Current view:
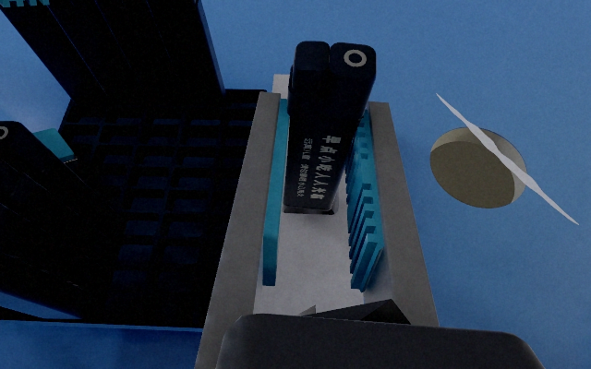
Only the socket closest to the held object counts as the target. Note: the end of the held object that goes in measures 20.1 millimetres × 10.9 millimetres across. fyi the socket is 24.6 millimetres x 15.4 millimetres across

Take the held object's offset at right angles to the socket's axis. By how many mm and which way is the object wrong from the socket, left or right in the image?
1 mm left

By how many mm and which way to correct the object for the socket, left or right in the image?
1 mm right

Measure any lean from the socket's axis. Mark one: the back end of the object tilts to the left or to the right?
right

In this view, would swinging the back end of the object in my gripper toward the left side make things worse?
No

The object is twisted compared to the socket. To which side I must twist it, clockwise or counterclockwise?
Counterclockwise

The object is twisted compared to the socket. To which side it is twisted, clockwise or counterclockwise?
Clockwise

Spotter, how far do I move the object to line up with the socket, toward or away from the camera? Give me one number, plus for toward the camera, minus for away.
-2 mm
